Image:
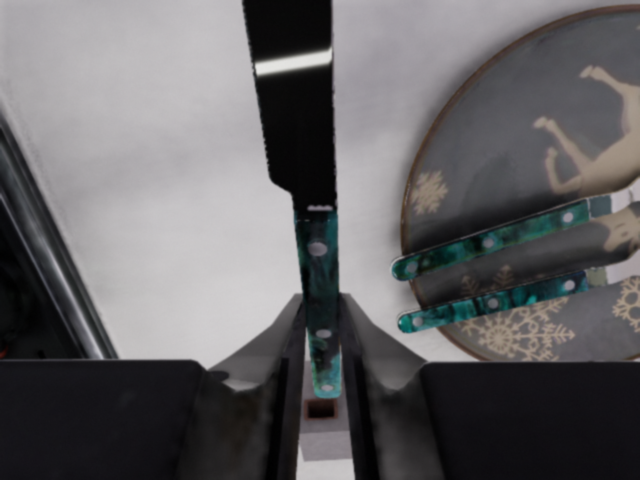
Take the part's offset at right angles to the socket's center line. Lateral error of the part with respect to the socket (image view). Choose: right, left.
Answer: Right
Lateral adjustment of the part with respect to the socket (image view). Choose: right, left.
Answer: Left
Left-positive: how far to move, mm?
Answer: 4.6 mm
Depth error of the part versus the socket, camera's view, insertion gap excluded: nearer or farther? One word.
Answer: nearer
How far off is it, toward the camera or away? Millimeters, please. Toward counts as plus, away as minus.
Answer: +1.9 mm
